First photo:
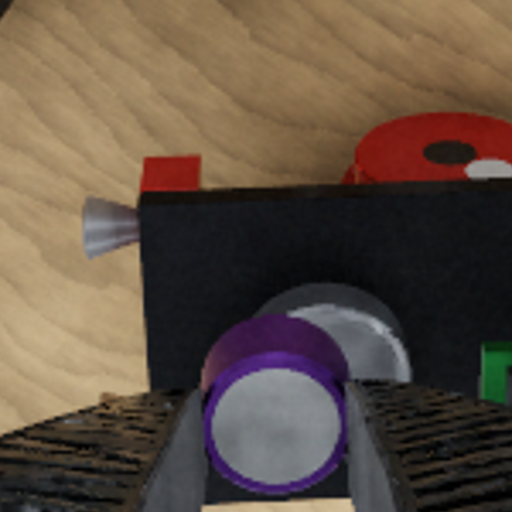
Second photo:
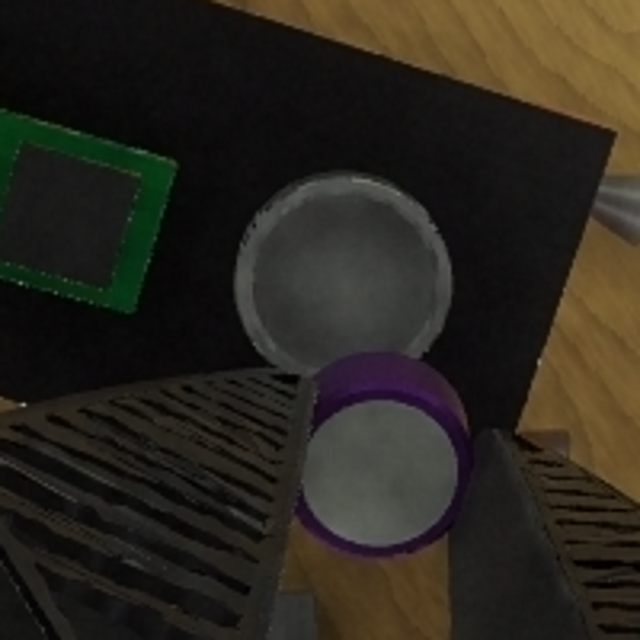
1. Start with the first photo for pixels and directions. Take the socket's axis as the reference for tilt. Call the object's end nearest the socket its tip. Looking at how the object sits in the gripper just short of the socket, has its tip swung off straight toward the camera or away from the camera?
Its tip has swung 5° away from the camera.
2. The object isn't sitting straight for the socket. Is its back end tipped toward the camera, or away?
Toward
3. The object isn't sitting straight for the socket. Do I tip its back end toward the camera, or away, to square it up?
Away
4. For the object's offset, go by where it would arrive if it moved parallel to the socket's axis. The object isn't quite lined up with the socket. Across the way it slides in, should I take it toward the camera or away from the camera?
away
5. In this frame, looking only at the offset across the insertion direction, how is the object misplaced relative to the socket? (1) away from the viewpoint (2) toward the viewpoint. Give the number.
2
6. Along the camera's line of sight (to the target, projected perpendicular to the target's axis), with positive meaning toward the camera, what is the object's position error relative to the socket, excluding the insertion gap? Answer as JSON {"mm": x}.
{"mm": 11.0}
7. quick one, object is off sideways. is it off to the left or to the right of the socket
to the left
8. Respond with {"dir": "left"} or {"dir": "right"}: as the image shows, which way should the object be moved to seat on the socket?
{"dir": "right"}
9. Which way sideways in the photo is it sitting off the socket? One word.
left
